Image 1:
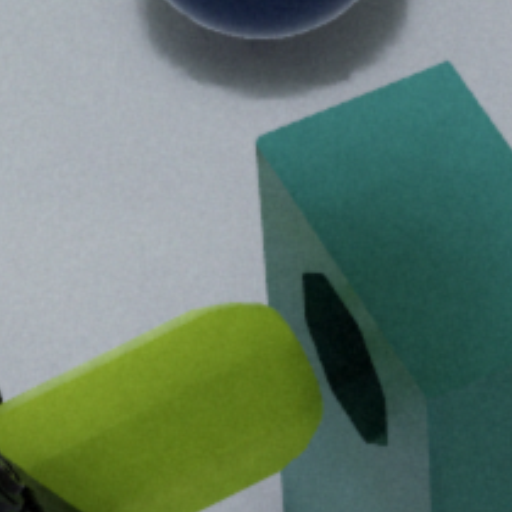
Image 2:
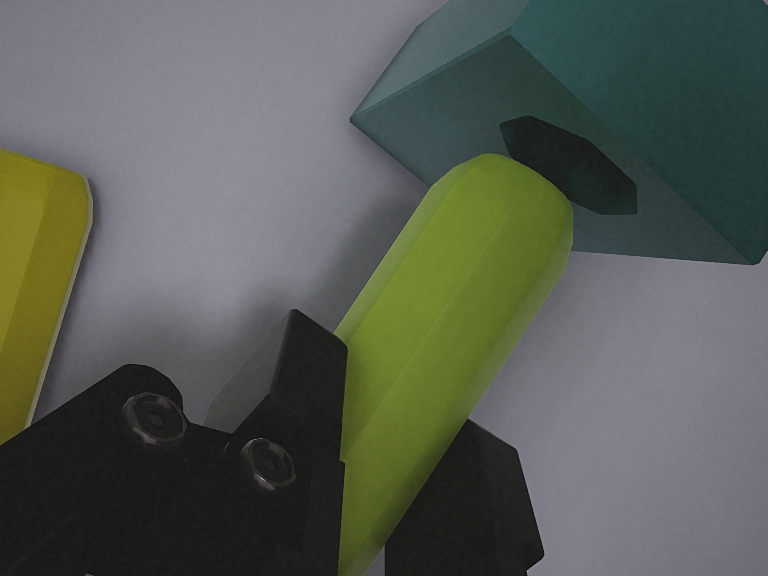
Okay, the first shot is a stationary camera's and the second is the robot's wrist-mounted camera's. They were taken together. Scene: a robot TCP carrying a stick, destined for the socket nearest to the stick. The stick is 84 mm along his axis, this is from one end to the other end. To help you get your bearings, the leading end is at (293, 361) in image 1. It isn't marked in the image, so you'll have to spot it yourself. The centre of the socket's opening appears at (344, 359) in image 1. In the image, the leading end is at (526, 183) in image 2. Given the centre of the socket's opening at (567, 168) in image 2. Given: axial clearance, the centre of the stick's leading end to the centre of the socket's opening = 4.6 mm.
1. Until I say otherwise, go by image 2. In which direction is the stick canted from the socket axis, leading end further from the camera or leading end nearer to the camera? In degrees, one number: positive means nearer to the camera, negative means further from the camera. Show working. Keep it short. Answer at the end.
If it were straight, the stick would be seen about 71° from end-on
It's seen about 75° from end-on
Its tail end leans 75 - 71 = 4° further from the camera, so its leading end points nearer to the camera
=> +4
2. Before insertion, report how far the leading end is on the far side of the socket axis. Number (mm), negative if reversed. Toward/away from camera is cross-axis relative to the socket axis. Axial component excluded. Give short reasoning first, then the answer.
Image 2: leading end at (526, 183), socket at (567, 168)
Image 1: leading end at (293, 361), socket at (344, 359)
Let g be the gap along the axis, d the offset away from image 2's camera, and s the offset to the right in image 2
s ≈ -3.1 mm
In image 2 it looks 4.2 mm out along the axis: 0.93 g + 0.37 d + 0.01 s = 4.2
In image 1 it looks -1.8 mm across the axis (down is positive): 0.86 d + 0.51 s = -1.8
Solving: g = 4.7 mm, d = -0.3 mm
=> -0.3
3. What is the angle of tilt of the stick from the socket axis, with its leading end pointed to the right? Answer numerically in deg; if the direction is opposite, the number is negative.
-1
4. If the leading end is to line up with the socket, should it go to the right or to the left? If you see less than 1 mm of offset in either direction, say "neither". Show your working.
Leading end at (526, 183), socket at (567, 168)
Gap along the axis ≈ 4.6 mm
Pushed straight in, it lands at (546, 154)
Its miss has a component of 24.5 px to the left
Scale that way ≈ 7.81 px/mm
Offset = 24.5 / 7.81 = 3.1 mm
=> right
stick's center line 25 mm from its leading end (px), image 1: (86, 464)
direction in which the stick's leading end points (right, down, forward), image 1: [0.87, -0.44, 0.22]
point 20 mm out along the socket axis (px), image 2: (479, 295)
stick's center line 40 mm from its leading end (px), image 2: (353, 445)
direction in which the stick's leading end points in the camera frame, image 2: [0.55, -0.83, 0.03]
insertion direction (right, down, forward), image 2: [0.57, -0.81, 0.09]
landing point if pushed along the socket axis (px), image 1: (332, 345)
